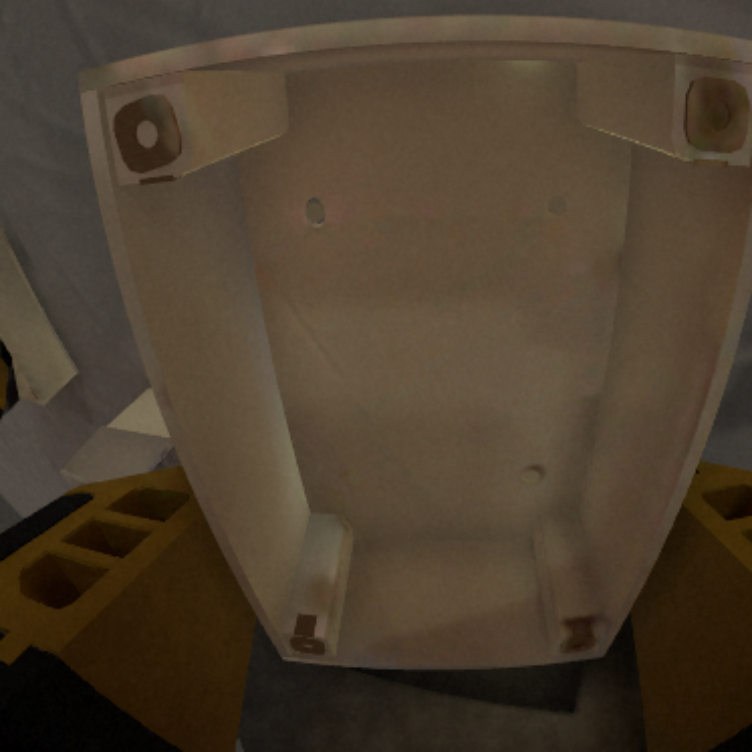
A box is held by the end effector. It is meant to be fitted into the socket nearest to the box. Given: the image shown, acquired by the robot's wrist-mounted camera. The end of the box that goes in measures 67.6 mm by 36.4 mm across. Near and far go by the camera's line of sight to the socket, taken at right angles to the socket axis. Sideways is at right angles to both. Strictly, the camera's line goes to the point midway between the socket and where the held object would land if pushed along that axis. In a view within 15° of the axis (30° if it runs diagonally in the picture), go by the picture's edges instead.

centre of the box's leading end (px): (443, 599)
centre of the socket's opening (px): (451, 624)
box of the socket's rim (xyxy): [307, 548, 600, 713]
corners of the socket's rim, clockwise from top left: (362, 548), (600, 572), (574, 713), (307, 655)
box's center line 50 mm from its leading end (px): (441, 450)
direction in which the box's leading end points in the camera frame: [0.05, 0.89, 0.45]
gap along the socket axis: 14.0 mm
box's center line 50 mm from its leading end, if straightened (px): (362, 455)
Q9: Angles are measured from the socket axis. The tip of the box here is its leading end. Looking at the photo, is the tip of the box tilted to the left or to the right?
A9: To the left.
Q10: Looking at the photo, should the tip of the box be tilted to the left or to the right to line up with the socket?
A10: To the right.
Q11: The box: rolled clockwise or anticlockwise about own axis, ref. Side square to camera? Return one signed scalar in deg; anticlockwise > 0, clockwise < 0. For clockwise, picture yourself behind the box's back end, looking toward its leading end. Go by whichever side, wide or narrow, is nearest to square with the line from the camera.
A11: 0
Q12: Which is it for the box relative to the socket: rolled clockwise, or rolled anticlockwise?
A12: anticlockwise
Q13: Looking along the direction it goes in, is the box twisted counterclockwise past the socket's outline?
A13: Yes.
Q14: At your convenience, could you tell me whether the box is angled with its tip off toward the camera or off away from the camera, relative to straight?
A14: Away
